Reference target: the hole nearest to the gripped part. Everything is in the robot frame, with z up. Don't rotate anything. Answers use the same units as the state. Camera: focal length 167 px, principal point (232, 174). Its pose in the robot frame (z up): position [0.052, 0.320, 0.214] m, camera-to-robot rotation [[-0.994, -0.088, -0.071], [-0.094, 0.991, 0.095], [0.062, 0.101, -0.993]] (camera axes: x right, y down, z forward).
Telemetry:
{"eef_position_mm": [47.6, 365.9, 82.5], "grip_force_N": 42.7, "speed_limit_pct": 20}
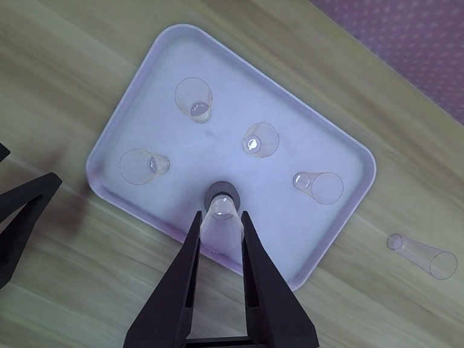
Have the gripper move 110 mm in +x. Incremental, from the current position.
[110.0, 0.0, 0.0]
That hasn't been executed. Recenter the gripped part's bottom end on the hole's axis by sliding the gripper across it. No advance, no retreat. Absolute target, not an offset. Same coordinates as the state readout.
[47.8, 366.3, 82.5]
